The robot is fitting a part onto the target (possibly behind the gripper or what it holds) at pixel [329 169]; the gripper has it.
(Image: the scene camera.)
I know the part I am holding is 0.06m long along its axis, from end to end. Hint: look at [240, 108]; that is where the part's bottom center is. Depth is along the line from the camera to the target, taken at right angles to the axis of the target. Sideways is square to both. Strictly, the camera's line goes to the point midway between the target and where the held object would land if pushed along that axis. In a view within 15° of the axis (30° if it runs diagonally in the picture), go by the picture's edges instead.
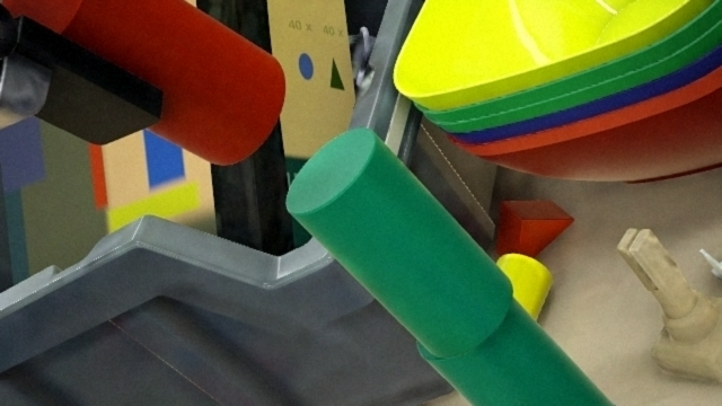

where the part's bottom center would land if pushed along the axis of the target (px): [319, 189]
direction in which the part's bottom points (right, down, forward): [0.62, 0.34, 0.71]
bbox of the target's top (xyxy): [284, 126, 375, 214]
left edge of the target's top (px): [287, 211]
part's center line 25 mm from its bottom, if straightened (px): [167, 34]
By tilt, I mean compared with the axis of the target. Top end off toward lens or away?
toward
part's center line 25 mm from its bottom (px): [163, 64]
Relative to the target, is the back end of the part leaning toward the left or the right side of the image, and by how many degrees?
Toward the left side, 12 degrees
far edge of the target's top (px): [313, 153]
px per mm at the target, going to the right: 4.0
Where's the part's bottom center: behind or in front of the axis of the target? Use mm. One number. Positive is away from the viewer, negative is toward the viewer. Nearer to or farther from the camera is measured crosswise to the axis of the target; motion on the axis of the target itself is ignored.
-4.3
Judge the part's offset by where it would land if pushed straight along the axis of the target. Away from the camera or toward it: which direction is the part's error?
Toward the camera.
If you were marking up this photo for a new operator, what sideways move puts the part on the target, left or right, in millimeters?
Right, 5.1 mm
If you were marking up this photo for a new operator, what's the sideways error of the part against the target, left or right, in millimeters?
Left, 5.1 mm
